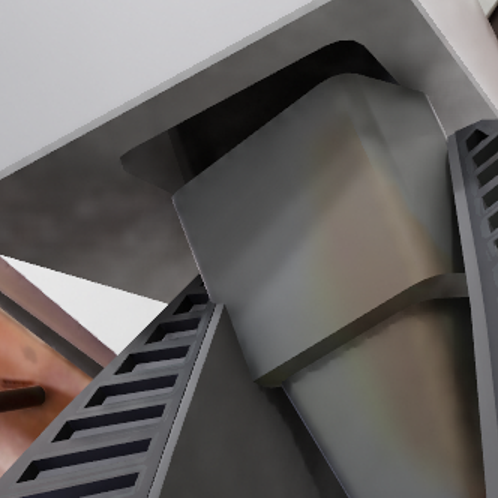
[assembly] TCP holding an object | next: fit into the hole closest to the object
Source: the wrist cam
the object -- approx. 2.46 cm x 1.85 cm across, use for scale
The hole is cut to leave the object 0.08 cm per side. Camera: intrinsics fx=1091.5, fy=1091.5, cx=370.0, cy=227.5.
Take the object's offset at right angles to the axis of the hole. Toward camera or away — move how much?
4.6 mm toward the camera.
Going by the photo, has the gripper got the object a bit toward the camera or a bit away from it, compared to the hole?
A bit away from the camera, 4.6 mm.
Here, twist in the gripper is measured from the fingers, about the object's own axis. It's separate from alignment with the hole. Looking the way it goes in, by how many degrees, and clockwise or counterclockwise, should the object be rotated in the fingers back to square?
It should be rotated 15.1° clockwise back to square.
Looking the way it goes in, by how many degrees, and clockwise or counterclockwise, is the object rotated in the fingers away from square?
It's rotated 15.1° counterclockwise away from square.
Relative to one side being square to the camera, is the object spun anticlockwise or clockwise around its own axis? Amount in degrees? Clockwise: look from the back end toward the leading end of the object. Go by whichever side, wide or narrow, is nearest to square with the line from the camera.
30.1 degrees anticlockwise
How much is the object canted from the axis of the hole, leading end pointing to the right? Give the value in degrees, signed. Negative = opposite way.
-2.8
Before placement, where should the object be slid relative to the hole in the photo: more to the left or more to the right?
It should be slid more to the left.
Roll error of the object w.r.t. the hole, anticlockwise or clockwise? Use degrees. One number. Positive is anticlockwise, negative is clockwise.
+15.9
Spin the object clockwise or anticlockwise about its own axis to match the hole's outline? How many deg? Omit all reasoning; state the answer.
15.9 degrees clockwise
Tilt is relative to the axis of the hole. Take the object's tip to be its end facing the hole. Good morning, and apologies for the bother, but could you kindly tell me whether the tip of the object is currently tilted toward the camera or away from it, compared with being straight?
Toward
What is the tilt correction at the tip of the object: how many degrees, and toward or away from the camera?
2.4° away from the camera
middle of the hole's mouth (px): [270, 131]
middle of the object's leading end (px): [301, 148]
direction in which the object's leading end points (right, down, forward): [-0.40, -0.87, 0.28]
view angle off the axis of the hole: 64.4 degrees
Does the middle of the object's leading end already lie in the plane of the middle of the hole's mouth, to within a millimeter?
yes
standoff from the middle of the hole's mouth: 0.8 mm
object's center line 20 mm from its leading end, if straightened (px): [368, 324]
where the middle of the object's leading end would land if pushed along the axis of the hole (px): [298, 141]
